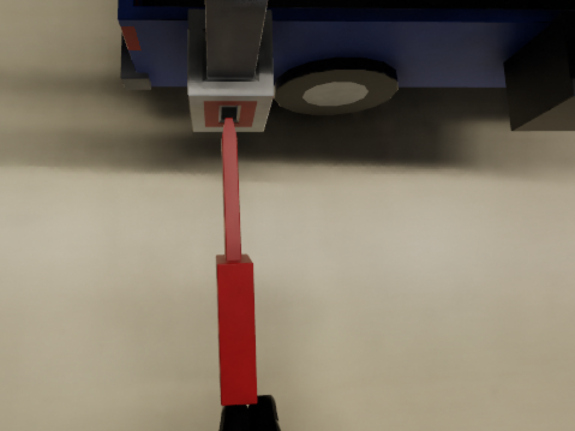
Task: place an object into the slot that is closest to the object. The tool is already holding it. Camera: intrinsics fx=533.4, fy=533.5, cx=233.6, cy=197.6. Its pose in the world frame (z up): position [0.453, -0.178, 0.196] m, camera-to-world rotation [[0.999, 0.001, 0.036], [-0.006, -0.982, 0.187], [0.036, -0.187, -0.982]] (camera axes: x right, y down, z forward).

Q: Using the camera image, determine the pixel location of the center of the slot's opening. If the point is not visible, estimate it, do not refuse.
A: (229,114)

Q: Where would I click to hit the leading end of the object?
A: (228,118)

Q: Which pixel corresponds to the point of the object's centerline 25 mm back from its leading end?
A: (231,211)

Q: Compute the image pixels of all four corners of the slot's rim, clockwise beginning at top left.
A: (221,106), (239,106), (237,121), (220,121)

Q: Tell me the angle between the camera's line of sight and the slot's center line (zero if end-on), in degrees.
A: 71

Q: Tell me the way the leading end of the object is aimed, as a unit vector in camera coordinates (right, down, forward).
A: [-0.03, -1.00, -0.02]

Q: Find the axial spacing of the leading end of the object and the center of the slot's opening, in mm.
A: 3.1

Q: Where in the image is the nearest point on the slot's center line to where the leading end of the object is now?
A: (229,125)

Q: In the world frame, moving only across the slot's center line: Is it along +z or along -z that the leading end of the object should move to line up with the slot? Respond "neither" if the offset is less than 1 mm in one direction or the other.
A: -z

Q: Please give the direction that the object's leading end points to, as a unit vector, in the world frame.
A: [-0.03, 0.98, 0.20]

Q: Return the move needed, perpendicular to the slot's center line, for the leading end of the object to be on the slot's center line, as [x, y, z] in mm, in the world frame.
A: [0.5, 0.1, -5.4]

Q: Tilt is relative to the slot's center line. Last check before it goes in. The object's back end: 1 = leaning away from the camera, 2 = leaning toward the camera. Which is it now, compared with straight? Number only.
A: 1

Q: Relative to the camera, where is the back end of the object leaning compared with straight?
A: Away from the camera

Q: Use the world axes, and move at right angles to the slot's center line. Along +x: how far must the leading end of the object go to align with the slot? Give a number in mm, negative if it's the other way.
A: 0.5

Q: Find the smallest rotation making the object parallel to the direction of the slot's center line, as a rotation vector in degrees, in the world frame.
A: [-11, 0, -2]

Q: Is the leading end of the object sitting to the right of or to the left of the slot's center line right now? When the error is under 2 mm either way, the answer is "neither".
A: neither

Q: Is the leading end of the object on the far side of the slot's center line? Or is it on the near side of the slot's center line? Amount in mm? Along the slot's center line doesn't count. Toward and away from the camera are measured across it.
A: 5.4 mm to the near side

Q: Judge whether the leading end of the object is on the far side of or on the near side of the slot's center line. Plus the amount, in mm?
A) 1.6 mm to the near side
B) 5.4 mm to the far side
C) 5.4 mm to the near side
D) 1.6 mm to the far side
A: C

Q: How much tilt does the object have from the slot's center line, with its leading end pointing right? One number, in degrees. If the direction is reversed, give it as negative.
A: -1
